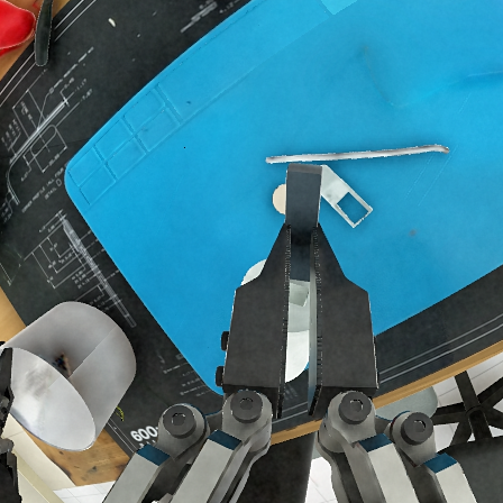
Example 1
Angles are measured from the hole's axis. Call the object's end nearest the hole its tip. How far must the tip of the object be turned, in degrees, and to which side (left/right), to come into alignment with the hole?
7 degrees, left
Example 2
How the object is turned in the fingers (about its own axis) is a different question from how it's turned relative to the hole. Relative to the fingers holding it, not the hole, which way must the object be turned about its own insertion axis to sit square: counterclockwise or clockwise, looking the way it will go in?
Counterclockwise
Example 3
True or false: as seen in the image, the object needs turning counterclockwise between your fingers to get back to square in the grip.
True
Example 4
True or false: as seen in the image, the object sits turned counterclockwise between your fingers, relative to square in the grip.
False
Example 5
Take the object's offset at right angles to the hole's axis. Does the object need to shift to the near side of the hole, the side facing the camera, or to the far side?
near
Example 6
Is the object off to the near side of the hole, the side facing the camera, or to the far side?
far
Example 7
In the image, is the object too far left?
No
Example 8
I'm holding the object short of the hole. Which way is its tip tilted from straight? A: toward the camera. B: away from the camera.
B
